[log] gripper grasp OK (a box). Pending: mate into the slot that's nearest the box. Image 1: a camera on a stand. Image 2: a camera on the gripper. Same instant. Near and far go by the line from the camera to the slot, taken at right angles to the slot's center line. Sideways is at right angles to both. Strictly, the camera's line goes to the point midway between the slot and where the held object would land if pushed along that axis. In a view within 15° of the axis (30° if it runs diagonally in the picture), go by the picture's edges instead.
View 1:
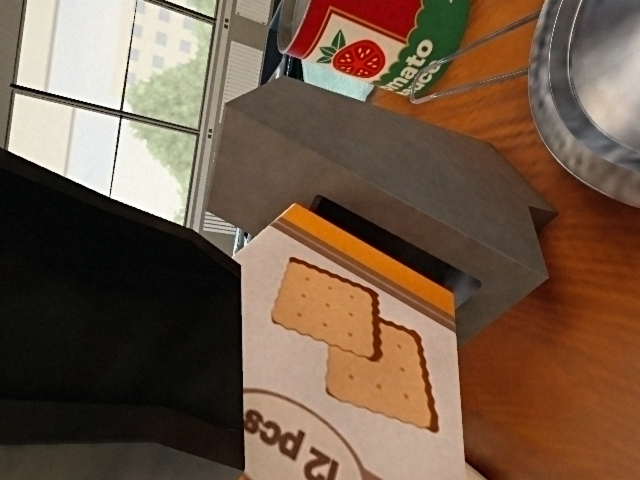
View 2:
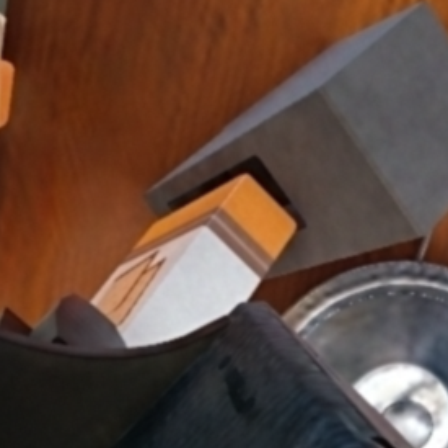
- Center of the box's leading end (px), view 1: (358, 269)
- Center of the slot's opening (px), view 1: (381, 262)
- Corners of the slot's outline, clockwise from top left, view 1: (316, 192), (484, 283), (439, 324), (293, 244)
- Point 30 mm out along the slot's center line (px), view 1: (357, 345)
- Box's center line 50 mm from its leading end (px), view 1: (291, 429)
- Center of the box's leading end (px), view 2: (221, 221)
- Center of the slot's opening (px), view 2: (230, 214)
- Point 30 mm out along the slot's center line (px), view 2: (148, 285)
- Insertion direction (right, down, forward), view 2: [0.66, -0.59, 0.47]
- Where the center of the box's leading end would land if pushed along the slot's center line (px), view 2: (238, 207)
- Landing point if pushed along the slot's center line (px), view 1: (363, 255)

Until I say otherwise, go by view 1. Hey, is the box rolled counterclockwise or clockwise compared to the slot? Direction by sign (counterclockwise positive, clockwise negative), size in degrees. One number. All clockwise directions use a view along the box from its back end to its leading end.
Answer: 0.1

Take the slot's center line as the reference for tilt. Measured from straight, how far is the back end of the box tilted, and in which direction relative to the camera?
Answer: 10.5°, toward the camera

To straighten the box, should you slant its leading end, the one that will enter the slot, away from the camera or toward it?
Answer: toward

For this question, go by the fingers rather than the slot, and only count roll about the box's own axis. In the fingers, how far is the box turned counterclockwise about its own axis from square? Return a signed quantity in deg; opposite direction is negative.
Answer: 0.2
